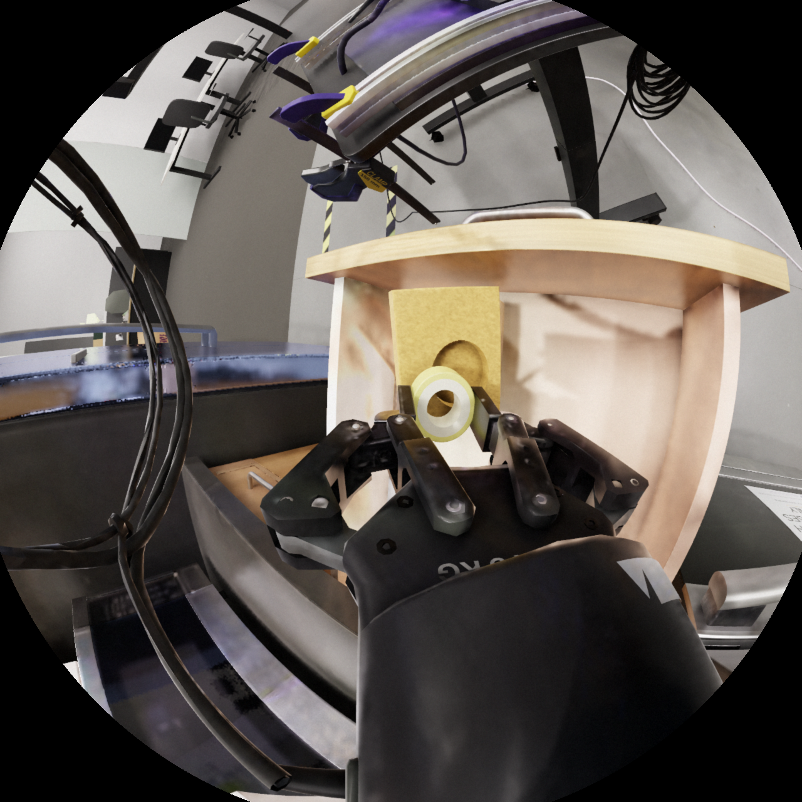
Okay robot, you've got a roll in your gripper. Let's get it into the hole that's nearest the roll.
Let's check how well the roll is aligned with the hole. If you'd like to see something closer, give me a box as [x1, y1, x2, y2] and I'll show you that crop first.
[320, 290, 520, 490]
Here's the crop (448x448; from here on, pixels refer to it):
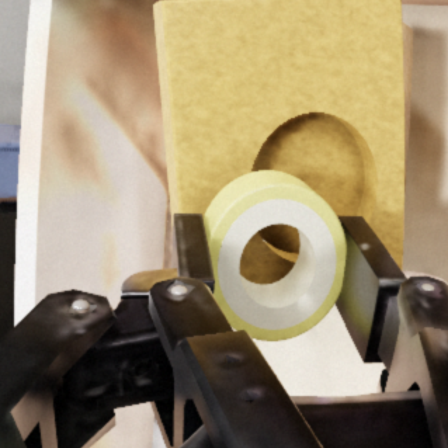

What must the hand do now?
Swing the roll's tail end 4° to the right, pivoting on its leading end. Shift the roll 16.8 mm to the right and 12.1 mm toward the top of the picture. Then push it straight in.
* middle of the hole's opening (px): x=315, y=190
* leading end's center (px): x=265, y=246
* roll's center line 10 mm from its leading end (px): x=272, y=259
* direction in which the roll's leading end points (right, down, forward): [-0.06, -0.33, 0.94]
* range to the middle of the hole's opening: 18.6 cm
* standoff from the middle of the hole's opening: 11.0 mm
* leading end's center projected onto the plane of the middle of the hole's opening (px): x=255, y=233
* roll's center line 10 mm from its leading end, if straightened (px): x=275, y=258
